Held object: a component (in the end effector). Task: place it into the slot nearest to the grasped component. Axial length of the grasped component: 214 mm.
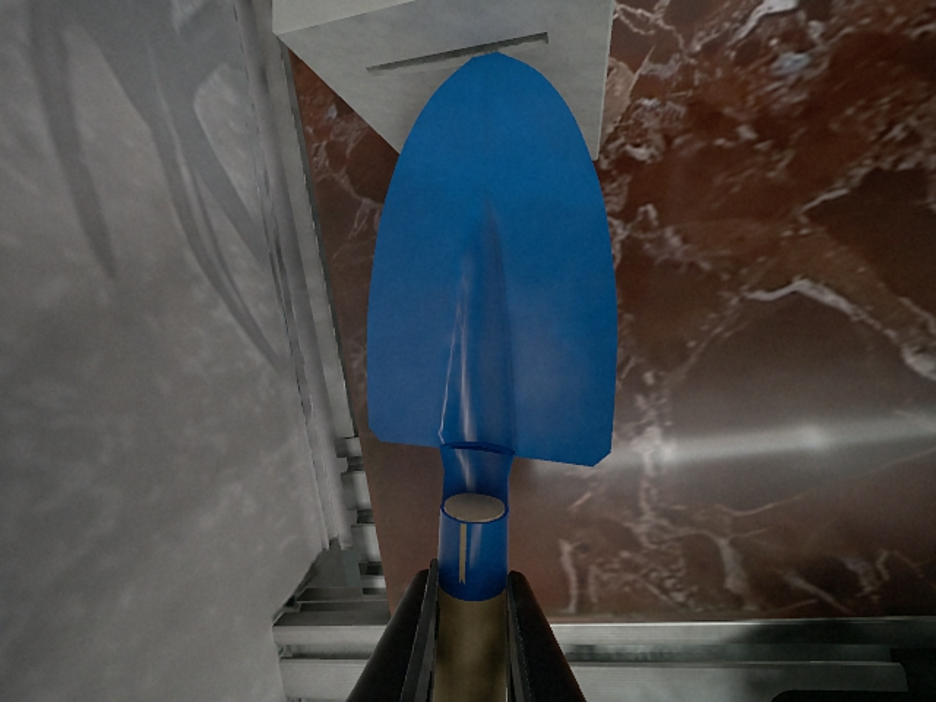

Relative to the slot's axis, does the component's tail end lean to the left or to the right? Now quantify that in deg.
right, 1.3 degrees
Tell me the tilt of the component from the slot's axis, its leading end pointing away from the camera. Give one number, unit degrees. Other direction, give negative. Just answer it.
1.6
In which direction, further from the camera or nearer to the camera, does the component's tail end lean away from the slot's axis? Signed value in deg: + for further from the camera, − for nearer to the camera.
-1.6
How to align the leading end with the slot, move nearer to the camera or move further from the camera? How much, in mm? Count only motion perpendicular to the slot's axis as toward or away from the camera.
further, 3.9 mm
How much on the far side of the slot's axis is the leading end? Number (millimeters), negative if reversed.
-3.9
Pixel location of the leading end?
(485, 56)
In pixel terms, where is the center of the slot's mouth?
(452, 59)
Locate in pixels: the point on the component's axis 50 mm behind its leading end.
(481, 271)
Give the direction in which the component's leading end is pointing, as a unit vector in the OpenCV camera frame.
[0.02, -1.00, -0.05]
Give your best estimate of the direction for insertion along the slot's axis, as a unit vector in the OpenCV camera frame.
[0.04, -1.00, -0.08]
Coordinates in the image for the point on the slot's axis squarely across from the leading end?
(452, 66)
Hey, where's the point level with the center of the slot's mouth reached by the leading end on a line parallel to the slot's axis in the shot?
(485, 49)
